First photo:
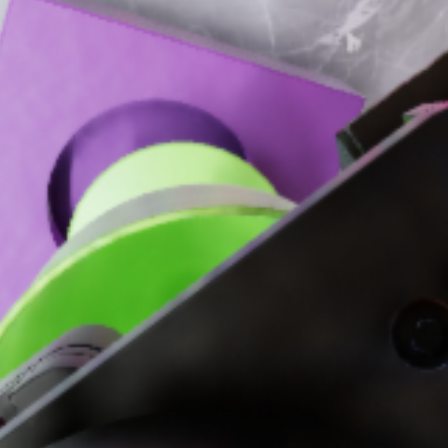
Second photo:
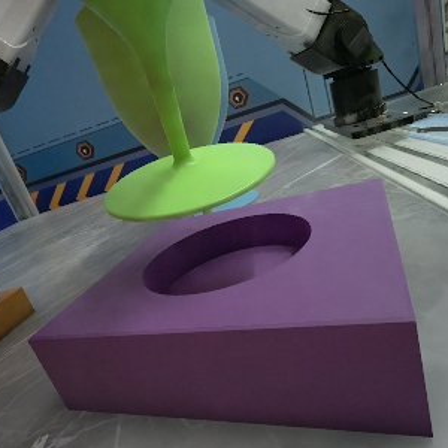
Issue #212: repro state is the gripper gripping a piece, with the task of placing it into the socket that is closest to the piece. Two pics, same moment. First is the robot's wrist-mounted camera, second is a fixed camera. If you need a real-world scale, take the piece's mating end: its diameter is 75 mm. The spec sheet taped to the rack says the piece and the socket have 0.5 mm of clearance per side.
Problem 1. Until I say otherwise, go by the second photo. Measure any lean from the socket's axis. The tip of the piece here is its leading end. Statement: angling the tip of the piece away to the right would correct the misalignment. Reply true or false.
true
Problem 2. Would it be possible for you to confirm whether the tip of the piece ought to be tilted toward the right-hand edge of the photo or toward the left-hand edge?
It ought to be tilted toward the right-hand edge.
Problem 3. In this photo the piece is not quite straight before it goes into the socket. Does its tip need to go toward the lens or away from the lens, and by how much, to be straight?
Toward the lens, 11°
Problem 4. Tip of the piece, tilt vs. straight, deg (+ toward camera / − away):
-11°
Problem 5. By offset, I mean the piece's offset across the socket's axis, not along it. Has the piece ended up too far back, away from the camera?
Yes
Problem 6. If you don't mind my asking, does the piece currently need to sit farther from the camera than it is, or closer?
closer
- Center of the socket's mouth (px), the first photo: (154, 203)
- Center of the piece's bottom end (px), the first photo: (181, 255)
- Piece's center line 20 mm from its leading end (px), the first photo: (183, 268)
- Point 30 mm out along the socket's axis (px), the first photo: (161, 232)
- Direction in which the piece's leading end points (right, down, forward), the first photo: [-0.06, -0.11, 0.99]
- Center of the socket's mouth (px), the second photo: (224, 247)
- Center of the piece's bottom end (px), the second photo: (188, 178)
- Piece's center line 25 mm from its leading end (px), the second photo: (171, 120)
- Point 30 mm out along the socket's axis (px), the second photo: (202, 182)
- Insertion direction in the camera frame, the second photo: [0.30, 0.90, 0.32]
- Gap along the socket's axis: 32.4 mm
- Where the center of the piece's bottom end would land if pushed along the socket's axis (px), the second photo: (211, 245)
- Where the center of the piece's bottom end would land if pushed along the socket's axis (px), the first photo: (170, 222)
